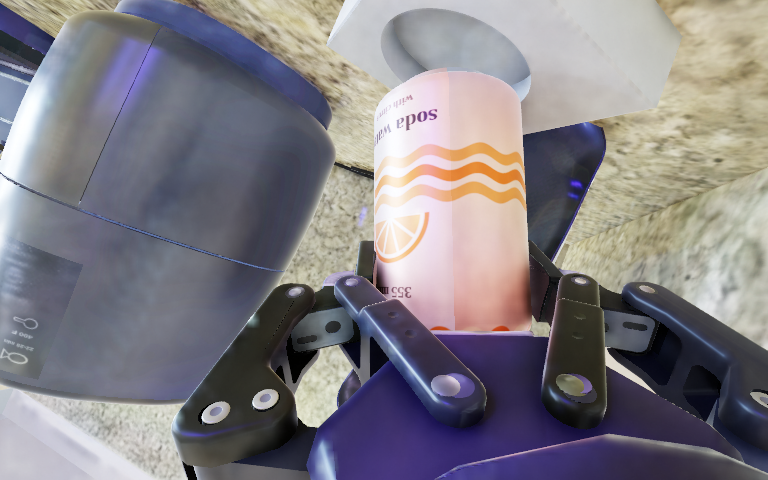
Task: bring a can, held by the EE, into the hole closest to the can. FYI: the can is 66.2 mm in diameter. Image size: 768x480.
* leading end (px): (444, 96)
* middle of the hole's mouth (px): (451, 70)
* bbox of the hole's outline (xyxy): [380, 8, 530, 113]
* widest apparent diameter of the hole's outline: 158 px
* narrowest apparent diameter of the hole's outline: 93 px
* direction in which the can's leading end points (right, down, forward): [0.00, -0.99, 0.13]
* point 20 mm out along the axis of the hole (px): (436, 109)
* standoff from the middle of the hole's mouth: 0.0103 m
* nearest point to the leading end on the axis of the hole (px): (443, 90)
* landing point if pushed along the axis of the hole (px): (452, 76)

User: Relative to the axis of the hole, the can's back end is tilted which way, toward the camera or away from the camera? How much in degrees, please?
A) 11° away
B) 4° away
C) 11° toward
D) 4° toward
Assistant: D

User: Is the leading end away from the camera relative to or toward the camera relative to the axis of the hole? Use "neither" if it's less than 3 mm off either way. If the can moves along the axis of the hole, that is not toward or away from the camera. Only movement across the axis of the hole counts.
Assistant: away

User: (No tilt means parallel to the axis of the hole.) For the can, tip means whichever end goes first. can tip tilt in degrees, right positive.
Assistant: -22

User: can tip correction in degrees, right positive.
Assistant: 22
